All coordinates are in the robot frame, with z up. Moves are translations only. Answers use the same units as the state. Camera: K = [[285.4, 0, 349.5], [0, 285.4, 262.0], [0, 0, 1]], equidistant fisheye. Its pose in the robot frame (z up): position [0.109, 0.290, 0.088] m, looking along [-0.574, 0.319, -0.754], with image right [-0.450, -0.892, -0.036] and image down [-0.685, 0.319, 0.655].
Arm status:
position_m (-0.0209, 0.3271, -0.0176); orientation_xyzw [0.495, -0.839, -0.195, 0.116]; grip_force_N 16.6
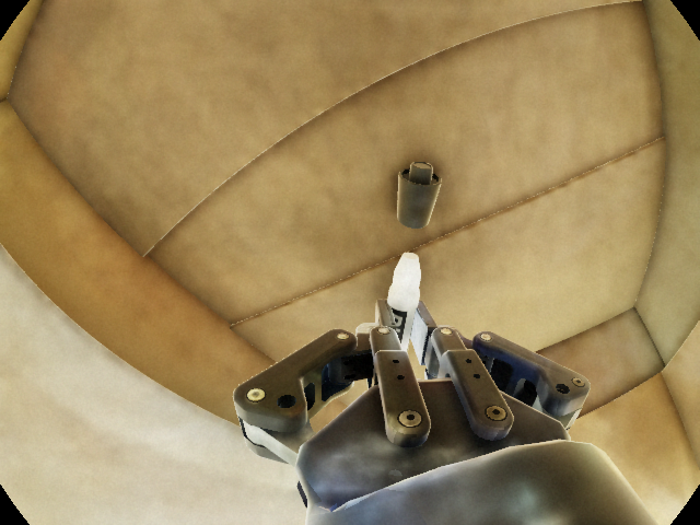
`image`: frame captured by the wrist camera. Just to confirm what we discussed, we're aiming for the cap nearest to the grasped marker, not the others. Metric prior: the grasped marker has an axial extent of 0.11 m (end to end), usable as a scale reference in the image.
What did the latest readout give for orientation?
[0.495, -0.839, -0.195, 0.116]
